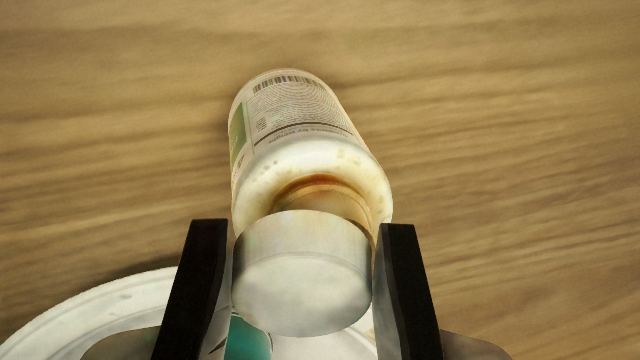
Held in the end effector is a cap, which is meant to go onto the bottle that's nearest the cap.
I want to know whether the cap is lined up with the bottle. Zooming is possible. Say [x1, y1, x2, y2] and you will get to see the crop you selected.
[150, 70, 440, 360]
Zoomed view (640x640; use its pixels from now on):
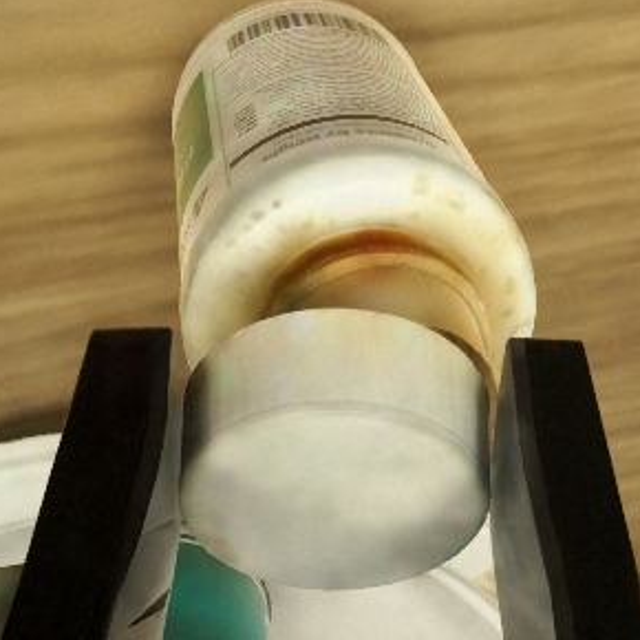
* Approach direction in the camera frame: [-0.16, -0.42, 0.89]
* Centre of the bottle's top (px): (394, 417)
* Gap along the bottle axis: 10 mm
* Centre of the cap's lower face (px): (336, 408)

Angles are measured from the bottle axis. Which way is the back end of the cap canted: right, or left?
It's canted left.

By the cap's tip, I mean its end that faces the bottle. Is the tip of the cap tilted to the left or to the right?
The tip is tilted to the right.
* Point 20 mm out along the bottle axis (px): (432, 539)
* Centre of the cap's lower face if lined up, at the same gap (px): (412, 474)
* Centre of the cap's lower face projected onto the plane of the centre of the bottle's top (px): (323, 353)
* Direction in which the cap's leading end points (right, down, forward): [-0.02, -0.68, 0.74]

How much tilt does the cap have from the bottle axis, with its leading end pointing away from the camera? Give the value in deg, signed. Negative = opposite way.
-15

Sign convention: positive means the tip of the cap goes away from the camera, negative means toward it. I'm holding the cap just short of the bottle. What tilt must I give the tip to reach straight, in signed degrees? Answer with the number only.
15
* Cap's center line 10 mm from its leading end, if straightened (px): (351, 471)

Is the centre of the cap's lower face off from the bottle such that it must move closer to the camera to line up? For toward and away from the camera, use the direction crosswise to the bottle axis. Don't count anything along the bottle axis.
No

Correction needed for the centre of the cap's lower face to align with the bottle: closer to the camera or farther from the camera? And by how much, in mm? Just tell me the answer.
Farther, 10 mm
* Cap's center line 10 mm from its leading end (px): (335, 497)
